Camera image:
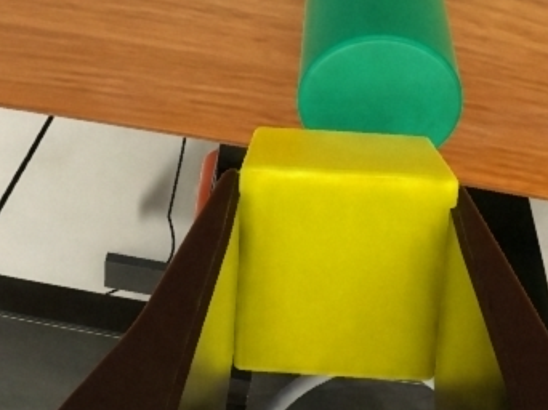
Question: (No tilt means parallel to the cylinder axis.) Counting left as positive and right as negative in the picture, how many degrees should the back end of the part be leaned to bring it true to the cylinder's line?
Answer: 2°
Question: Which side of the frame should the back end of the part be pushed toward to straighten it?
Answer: Left
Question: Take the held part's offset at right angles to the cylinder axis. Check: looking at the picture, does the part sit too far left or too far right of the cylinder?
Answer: Too far left
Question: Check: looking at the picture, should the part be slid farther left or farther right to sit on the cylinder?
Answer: Farther right
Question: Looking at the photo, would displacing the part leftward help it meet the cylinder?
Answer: No
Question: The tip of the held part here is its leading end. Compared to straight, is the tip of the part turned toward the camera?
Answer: No
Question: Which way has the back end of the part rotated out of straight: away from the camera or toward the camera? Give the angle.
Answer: Toward the camera, 27°
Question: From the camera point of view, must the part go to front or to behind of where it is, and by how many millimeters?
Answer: To front, 9.5 mm
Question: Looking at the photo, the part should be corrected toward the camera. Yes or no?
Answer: Yes
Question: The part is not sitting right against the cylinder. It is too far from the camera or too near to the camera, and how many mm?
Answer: Too far from the camera, by 9.5 mm.
